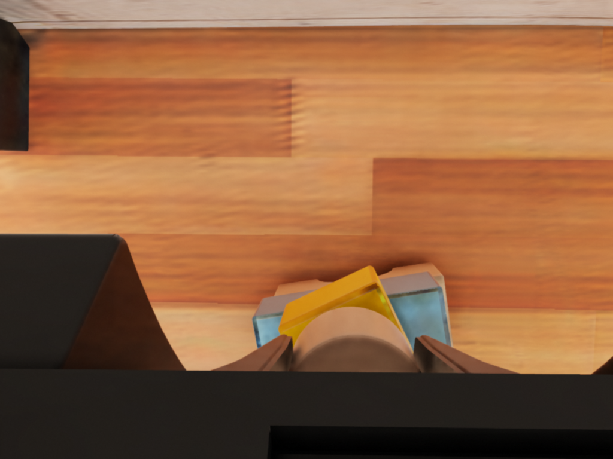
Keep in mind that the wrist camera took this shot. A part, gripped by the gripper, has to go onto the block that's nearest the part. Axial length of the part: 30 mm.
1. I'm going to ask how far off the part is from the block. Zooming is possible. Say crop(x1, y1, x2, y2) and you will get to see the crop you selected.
crop(260, 159, 560, 459)
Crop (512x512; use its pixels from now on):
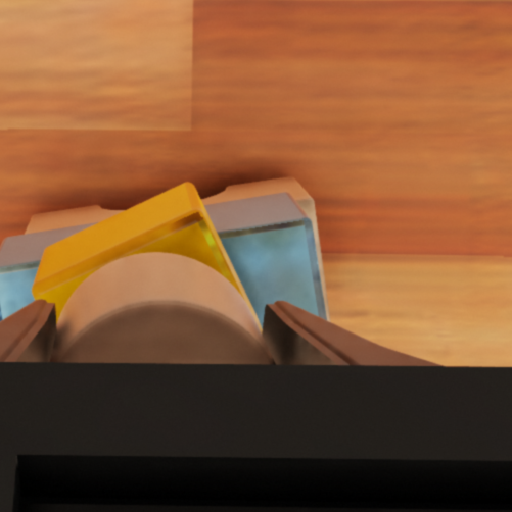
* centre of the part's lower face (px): (155, 352)
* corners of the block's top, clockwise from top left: (27, 289), (200, 208), (281, 374), (108, 452)
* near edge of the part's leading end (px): (148, 250)
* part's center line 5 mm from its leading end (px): (156, 362)
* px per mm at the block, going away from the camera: 6.2
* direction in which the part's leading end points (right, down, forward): [0.04, -0.07, 1.00]
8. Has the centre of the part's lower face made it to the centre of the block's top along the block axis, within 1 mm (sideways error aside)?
no
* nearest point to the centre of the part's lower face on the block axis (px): (156, 368)
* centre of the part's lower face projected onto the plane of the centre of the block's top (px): (153, 317)
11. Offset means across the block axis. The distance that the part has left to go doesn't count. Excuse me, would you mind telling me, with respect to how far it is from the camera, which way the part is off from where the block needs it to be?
Too near the camera
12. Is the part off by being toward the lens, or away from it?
Toward the lens, 2.3 mm.
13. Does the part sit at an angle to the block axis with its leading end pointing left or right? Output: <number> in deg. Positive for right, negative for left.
0
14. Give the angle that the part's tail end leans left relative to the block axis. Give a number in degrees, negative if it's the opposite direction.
0
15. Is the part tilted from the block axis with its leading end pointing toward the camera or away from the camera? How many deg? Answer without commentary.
away, 2°
